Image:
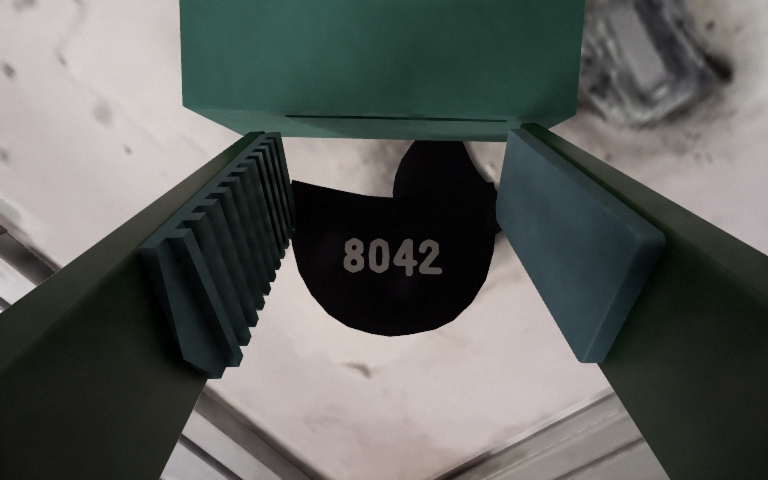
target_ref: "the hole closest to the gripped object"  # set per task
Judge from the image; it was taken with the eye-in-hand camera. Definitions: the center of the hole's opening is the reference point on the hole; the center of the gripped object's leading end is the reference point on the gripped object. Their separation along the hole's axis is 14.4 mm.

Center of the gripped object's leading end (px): [392, 179]
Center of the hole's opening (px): [395, 118]
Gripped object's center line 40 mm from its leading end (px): [388, 335]
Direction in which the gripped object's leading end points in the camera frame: [0.03, -1.00, 0.07]
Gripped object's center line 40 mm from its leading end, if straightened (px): [388, 328]
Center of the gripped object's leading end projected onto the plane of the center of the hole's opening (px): [394, 122]
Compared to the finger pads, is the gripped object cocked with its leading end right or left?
Right
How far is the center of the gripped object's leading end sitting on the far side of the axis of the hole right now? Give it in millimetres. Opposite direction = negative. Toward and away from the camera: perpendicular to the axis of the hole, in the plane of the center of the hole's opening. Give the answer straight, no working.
4.3
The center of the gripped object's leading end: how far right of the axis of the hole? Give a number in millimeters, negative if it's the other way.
-0.3
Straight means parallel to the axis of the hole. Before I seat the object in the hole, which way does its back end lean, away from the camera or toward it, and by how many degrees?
Toward the camera, by 10 degrees.
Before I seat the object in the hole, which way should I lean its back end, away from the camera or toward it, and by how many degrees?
Away from the camera, by 10 degrees.
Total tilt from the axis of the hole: 10 degrees
